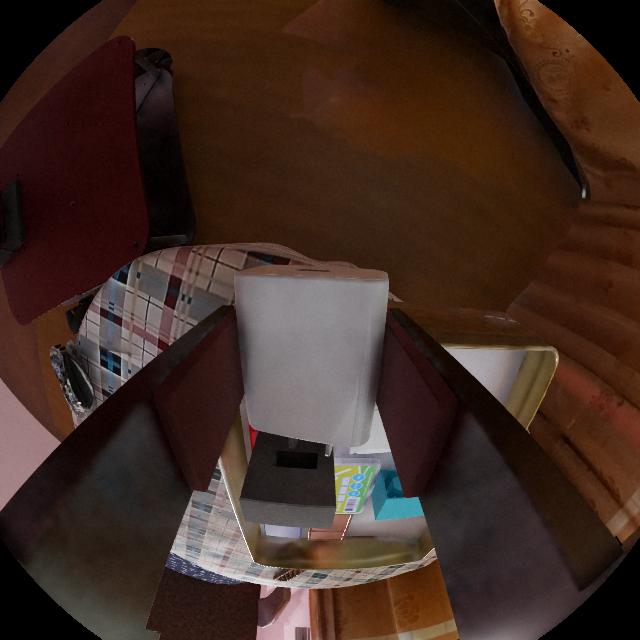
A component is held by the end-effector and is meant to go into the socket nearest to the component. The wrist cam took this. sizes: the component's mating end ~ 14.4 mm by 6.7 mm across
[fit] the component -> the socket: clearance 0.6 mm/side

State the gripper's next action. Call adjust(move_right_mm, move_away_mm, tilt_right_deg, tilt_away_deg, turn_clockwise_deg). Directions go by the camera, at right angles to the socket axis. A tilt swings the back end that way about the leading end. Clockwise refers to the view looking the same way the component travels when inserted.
adjust(-5.0, -2.2, 3, -1, -15)
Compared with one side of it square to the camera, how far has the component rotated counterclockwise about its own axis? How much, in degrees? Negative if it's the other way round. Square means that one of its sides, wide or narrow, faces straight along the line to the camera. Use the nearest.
-16
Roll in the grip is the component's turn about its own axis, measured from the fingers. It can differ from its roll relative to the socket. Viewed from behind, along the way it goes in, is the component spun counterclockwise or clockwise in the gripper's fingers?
clockwise
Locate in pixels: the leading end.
(310, 450)
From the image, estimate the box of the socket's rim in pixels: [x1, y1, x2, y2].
[272, 449, 318, 469]
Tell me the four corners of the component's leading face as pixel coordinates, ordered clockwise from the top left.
(294, 441), (332, 448), (328, 459), (289, 451)
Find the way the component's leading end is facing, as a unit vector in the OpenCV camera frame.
[-0.02, 0.95, 0.31]
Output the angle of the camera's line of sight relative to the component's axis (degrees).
44 deg
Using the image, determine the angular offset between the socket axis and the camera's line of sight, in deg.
41 deg
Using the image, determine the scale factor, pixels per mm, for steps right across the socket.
2.9
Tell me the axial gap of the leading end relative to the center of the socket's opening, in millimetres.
3.2 mm
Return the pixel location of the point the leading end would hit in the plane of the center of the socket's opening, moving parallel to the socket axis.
(310, 456)
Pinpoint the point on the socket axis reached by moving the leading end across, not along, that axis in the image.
(296, 453)
